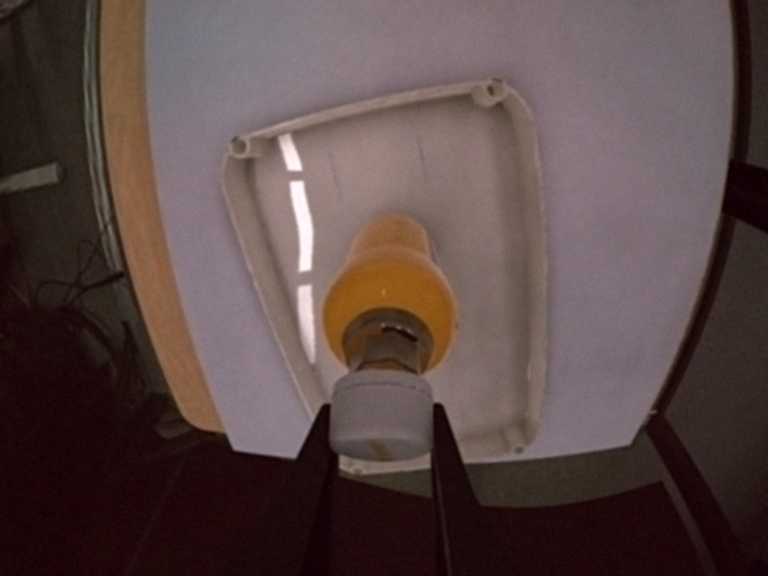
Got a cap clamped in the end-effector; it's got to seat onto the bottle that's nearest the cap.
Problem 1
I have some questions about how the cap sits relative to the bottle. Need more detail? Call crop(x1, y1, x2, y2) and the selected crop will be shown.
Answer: crop(270, 290, 460, 480)
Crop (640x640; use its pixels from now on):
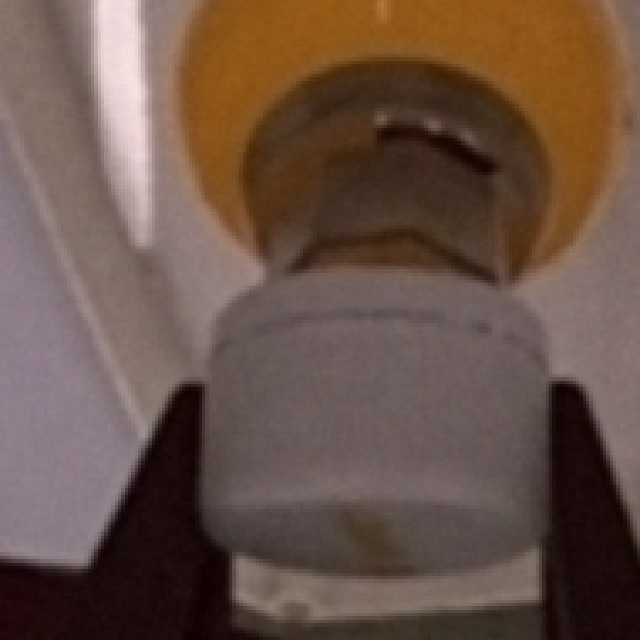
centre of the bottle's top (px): (386, 328)
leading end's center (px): (379, 344)
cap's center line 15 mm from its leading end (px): (375, 497)
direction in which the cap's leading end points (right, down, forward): [0.02, -0.75, 0.66]
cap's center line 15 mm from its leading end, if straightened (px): (370, 462)
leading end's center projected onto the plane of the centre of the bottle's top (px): (383, 284)
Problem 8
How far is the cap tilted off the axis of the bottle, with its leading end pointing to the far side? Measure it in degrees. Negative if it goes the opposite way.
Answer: -23
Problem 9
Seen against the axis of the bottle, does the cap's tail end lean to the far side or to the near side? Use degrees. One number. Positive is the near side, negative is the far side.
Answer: -23
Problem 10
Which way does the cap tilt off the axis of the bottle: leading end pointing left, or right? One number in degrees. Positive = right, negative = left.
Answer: -2
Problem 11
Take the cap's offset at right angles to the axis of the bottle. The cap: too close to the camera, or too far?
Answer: Too close
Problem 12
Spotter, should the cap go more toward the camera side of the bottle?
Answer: No
